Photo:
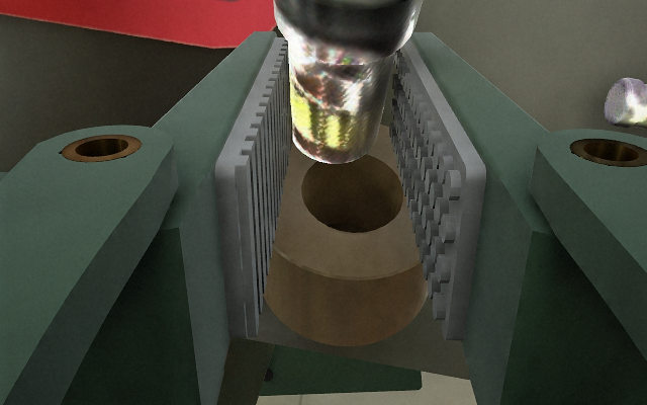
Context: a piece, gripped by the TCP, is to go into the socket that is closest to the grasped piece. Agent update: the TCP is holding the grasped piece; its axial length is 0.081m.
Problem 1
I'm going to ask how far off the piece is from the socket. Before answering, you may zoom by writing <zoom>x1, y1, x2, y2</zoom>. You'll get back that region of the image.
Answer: <zoom>180, 0, 500, 320</zoom>
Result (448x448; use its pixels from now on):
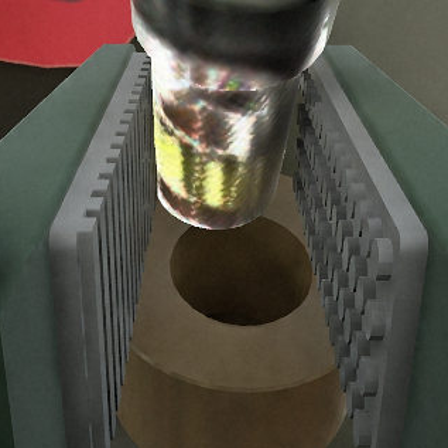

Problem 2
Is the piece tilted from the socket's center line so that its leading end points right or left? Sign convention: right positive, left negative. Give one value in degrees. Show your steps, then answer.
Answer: Leading end at (215, 177)
30 mm back along its center line: (228, 33)
If it were straight, that would be at (224, 14)
The difference has a component of 5.6 px right
At about 7.57 px/mm, that's 5.6 / 7.57 = 0.7 mm
Its back end leans asin(0.7 / 30) = 1° that way, so its leading end points left
=> -1

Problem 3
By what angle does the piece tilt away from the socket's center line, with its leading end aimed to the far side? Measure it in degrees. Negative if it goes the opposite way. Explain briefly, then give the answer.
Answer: Leading end at (215, 177)
30 mm back along its center line: (228, 33)
If it were straight, that would be at (224, 14)
The difference has a component of 17.0 px to the near side
At about 4.43 px/mm, that's 17.0 / 4.43 = 3.8 mm
Its back end leans asin(3.8 / 30) = 7° that way, so its leading end points to the far side
=> 7
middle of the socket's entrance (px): (240, 265)
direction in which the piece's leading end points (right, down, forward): [-0.04, 0.51, 0.86]
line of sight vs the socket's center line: 40°
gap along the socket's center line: 22.4 mm
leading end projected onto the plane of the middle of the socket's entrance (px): (209, 265)
